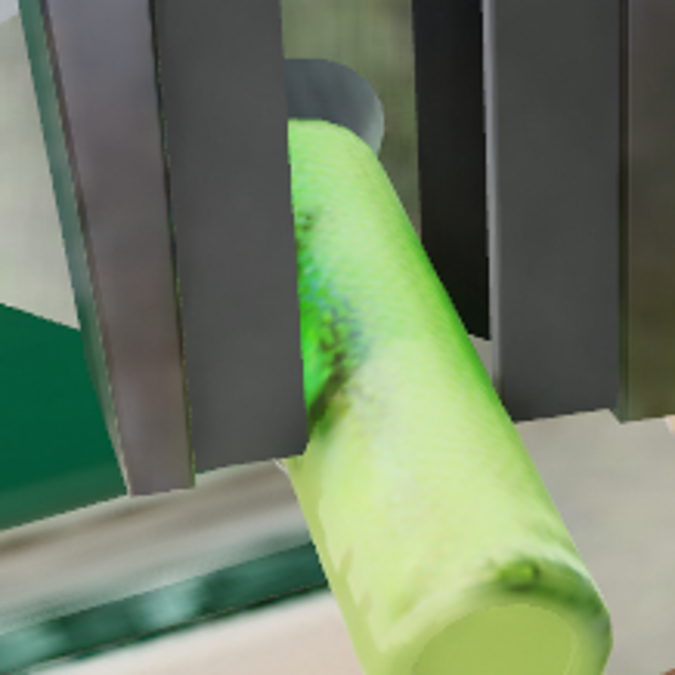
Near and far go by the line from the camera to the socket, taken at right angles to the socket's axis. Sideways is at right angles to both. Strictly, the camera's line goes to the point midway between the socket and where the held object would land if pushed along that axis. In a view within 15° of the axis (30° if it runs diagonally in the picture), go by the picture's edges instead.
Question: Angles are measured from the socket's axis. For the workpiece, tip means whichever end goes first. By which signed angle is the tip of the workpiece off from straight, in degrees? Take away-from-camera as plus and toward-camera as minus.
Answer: +4°
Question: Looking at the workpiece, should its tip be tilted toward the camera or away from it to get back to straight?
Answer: toward
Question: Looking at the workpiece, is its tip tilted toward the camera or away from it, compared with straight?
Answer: away
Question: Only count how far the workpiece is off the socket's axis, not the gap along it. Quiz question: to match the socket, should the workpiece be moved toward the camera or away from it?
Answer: Toward it
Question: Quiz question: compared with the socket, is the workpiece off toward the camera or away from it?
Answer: Away from it
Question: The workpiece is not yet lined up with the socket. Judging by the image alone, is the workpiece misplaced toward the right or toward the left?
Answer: Toward the left
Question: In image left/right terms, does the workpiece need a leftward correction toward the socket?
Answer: No
